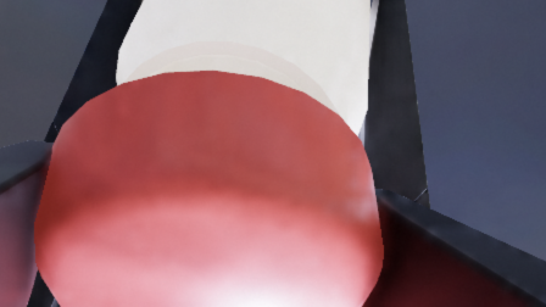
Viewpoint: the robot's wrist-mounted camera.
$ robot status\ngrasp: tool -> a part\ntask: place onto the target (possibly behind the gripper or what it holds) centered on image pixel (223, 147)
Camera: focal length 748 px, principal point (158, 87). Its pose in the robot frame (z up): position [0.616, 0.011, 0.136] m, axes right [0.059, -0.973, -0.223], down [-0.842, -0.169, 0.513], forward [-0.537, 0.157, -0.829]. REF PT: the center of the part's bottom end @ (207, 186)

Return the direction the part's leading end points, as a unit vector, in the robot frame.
[0.21, 0.15, -0.97]
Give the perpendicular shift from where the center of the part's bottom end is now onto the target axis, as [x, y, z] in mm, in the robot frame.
[-0.1, -0.8, 0.0]
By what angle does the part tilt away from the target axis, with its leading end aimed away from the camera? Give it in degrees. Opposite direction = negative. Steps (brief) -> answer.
If it were straight, the part would be seen about 40° from end-on
It's seen about 52° from end-on
Its rear end leans 52 - 40 = 12° farther from the camera, so its leading end points closer to the camera
=> -12
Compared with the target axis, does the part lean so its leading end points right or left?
Left
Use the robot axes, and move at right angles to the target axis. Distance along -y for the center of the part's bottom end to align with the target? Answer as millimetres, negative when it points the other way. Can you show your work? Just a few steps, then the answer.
Move right ≈ 0.8 mm, along [-0.10, -0.99, 0.00]
Move farther from the camera ≈ 0.0 mm, along [-0.99, 0.10, 0.00]
y: 0.8 × -0.99 + 0.0 × 0.1 = -0.8 mm
=> +0.8
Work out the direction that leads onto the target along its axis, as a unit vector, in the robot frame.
[0.00, 0.00, -1.00]
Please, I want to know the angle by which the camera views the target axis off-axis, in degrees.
37°
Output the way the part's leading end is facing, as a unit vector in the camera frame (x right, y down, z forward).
[0.08, -0.70, 0.71]
